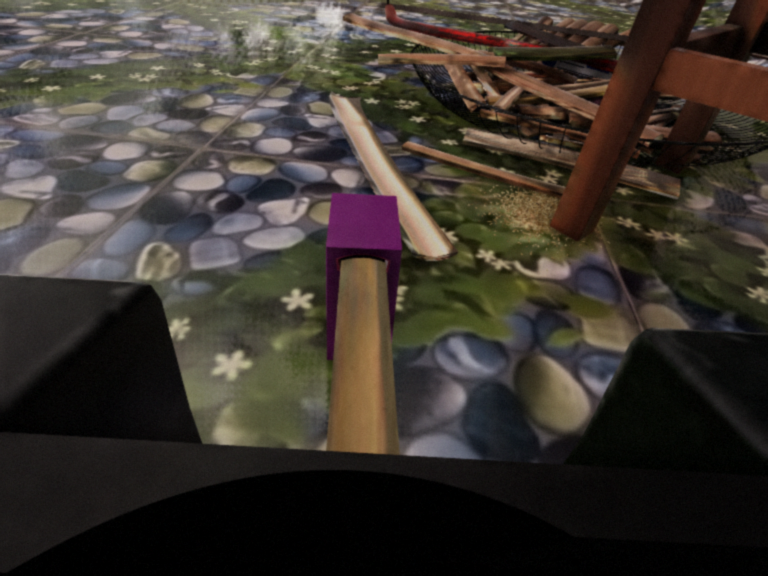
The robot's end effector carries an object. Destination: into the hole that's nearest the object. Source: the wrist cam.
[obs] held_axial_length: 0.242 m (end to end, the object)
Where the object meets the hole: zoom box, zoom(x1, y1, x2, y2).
zoom(260, 180, 460, 380)
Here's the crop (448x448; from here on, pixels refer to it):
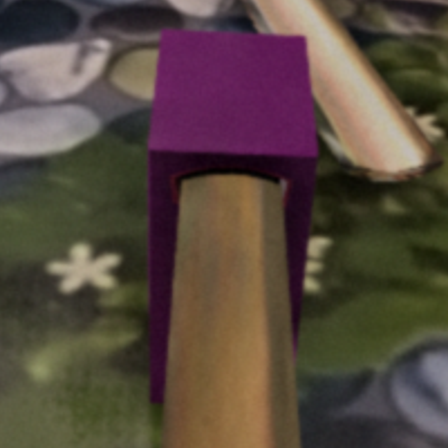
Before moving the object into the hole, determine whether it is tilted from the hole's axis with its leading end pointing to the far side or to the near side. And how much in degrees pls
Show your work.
If it were straight, the object would be seen about 36° from end-on
It's seen about 31° from end-on
Its tail end leans 36 - 31 = 5° to the near side, so its leading end points to the far side
Answer: far side, 5°
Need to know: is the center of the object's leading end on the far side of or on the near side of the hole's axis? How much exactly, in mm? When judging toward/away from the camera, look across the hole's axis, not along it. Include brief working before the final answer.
Leading end at (231, 187), hole at (230, 185)
Gap along the axis ≈ 4.6 mm
Pushed straight in, it lands at (231, 175)
Its miss has a component of 10.1 px to the near side
Scale that way ≈ 3.63 px/mm
Offset = 10.1 / 3.63 = 2.8 mm
Answer: near side, 2.8 mm
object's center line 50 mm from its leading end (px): (231, 329)
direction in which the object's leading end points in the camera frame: [-0.03, -0.56, 0.83]
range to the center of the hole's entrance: 24.3 cm
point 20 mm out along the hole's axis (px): (230, 241)
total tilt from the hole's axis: 5°
